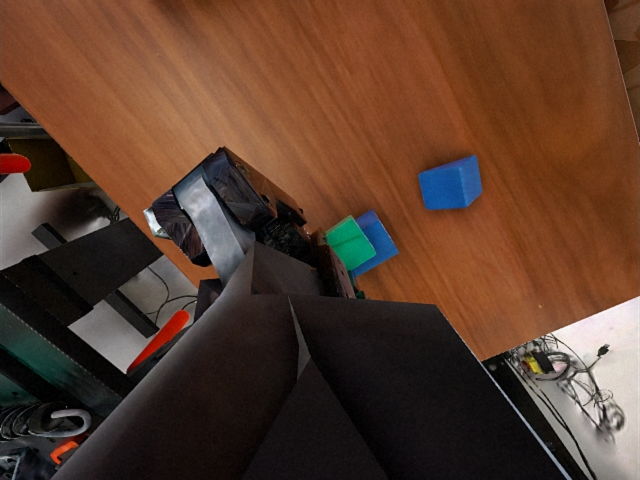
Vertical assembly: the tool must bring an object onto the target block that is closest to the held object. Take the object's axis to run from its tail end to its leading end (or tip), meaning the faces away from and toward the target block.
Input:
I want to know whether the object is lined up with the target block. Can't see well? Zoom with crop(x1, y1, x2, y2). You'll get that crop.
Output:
crop(190, 110, 470, 390)
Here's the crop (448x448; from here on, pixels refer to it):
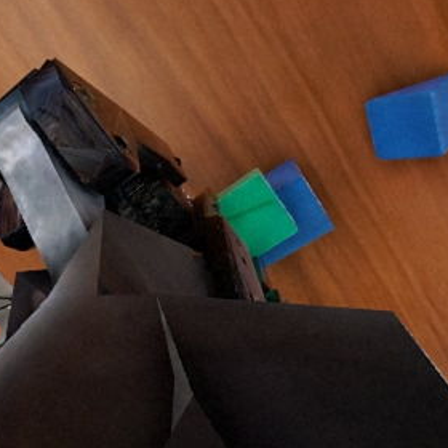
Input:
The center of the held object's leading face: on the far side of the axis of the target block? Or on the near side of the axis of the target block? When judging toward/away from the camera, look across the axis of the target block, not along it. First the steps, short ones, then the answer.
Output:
Leading end at (216, 233), target block at (258, 237)
Gap along the axis ≈ 4.2 mm
Pushed straight on, it lands at (217, 229)
Its miss has a component of 10.4 px to the near side
Scale that way ≈ 2.07 px/mm
Offset = 10.4 / 2.07 = 5.0 mm
So: Near side
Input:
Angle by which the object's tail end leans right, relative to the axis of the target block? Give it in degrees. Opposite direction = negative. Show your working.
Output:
Leading end at (216, 233)
10 mm back along its center line: (216, 241)
If it were straight, that would be at (216, 243)
The difference has a component of 0.2 px right
At about 2.46 px/mm, that's 0.2 / 2.46 = 0.1 mm
Its tail end leans asin(0.1 / 10) = 1° that way, so its leading end points left
So: +1
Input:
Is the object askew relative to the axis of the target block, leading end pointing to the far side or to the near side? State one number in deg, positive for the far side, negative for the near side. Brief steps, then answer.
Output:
Leading end at (216, 233)
10 mm back along its center line: (216, 241)
If it were straight, that would be at (216, 243)
The difference has a component of 2.4 px to the near side
At about 2.22 px/mm, that's 2.4 / 2.22 = 1.1 mm
Its tail end leans asin(1.1 / 10) = 6° that way, so its leading end points to the far side
So: +6
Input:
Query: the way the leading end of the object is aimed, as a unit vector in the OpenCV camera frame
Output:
[0.05, -0.27, 0.96]
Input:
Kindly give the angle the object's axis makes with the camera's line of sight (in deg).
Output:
19
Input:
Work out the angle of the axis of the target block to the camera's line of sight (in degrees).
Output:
26
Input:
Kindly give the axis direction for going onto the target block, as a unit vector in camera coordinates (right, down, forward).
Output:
[0.05, -0.37, 0.93]
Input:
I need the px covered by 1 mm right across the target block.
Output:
2.3
